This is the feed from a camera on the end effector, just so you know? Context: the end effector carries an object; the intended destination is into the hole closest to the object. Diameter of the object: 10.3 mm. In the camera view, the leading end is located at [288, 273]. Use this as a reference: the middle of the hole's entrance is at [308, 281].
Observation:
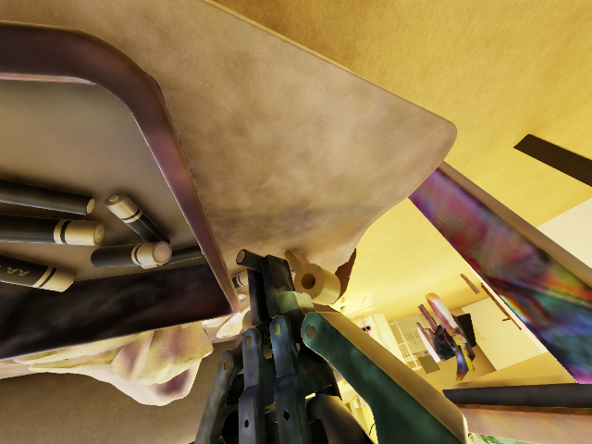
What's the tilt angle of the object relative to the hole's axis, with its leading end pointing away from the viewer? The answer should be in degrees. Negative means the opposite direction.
-3
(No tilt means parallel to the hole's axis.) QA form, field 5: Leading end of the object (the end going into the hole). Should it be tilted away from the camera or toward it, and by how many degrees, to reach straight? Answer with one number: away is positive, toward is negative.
3°
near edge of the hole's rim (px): [314, 283]
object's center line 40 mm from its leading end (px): [246, 258]
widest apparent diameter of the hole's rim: 17 px
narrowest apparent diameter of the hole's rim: 14 px
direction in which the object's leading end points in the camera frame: [0.63, 0.42, 0.66]
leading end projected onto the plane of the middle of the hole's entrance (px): [307, 281]
